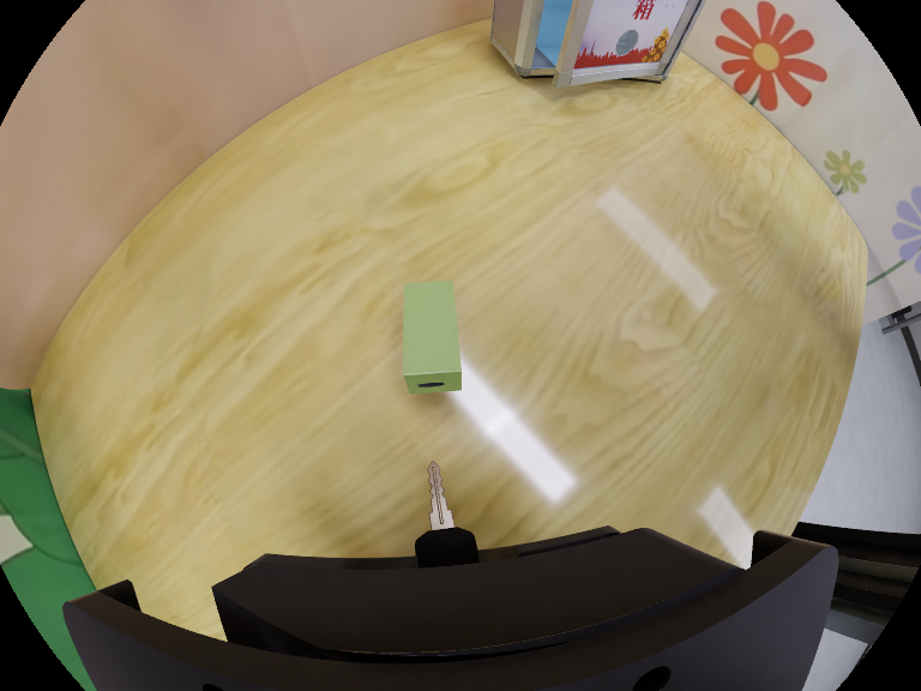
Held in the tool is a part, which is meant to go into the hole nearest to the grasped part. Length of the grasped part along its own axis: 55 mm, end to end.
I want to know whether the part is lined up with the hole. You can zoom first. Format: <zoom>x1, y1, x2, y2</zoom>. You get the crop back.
<zoom>310, 360, 550, 600</zoom>
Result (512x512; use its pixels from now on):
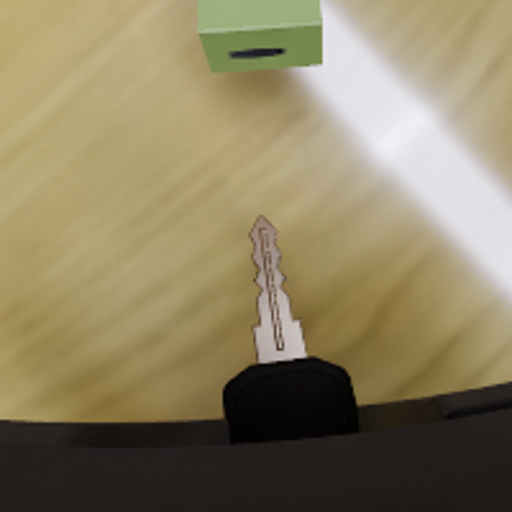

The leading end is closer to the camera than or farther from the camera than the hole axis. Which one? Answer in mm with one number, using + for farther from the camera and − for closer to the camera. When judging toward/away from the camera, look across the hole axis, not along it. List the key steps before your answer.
Leading end at (260, 216), hole at (257, 53)
Gap along the axis ≈ 29.5 mm
Pushed straight in, it lands at (252, 58)
Its miss has a component of 4.9 px farther from the camera
Scale that way ≈ 2.44 px/mm
Offset = 4.9 / 2.44 = 2.0 mm
Answer: 2.0

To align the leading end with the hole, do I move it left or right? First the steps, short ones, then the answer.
Leading end at (260, 216), hole at (257, 53)
Gap along the axis ≈ 29.5 mm
Pushed straight in, it lands at (252, 58)
Its miss has a component of 4.7 px left
Scale that way ≈ 5.52 px/mm
Offset = 4.7 / 5.52 = 0.9 mm
Answer: right

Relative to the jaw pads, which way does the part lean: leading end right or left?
left

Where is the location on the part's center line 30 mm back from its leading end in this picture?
(287, 393)

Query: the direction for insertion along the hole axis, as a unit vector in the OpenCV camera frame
[-0.08, -0.84, 0.54]

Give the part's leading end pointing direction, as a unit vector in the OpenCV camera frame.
[-0.16, -0.85, 0.50]

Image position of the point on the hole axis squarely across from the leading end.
(265, 212)

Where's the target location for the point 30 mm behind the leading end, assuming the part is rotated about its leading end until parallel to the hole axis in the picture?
(272, 395)
